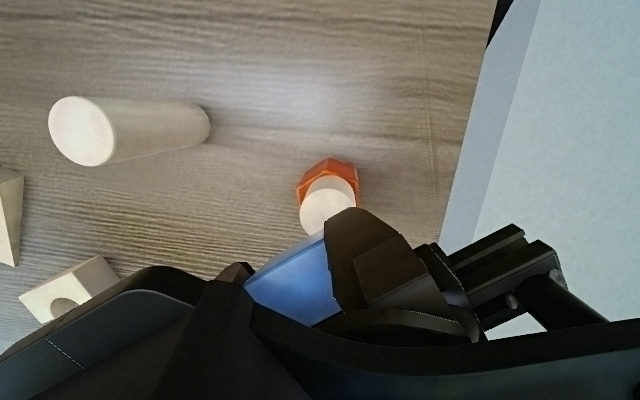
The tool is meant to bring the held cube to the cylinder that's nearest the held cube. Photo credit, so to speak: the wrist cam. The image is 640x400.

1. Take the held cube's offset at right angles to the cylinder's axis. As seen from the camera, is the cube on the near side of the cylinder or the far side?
far

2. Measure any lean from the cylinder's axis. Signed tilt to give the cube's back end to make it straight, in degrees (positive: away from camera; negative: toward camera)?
+14°

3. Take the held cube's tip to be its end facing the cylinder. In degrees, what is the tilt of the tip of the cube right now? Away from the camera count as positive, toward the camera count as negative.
+14°

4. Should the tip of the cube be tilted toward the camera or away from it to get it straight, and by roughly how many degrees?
Toward the camera, 14°

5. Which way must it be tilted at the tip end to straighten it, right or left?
left
